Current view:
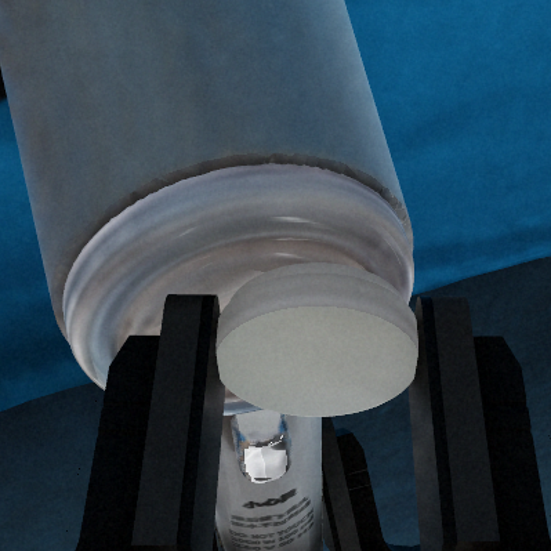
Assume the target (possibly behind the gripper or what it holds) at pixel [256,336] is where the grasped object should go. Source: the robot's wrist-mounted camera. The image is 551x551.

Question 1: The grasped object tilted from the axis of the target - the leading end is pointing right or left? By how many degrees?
15° right

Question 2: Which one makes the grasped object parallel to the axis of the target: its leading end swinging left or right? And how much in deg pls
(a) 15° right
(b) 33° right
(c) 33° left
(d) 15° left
d

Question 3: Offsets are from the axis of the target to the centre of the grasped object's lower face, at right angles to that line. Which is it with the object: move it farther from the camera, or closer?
Move it farther from the camera, 6.4 mm.

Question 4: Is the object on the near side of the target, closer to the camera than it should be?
Yes

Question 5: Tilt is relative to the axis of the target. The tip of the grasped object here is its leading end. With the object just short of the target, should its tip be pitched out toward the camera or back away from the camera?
Out toward the camera
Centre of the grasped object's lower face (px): (317, 319)
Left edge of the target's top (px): (131, 373)
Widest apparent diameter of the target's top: 256 px
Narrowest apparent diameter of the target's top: 145 px
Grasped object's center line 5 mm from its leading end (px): (317, 347)
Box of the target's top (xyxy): [128, 252, 376, 407]
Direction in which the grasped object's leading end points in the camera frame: [-0.04, -0.79, 0.62]
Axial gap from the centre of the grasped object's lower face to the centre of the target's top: 4.6 mm
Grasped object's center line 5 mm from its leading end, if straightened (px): (326, 346)
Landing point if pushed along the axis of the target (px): (310, 296)
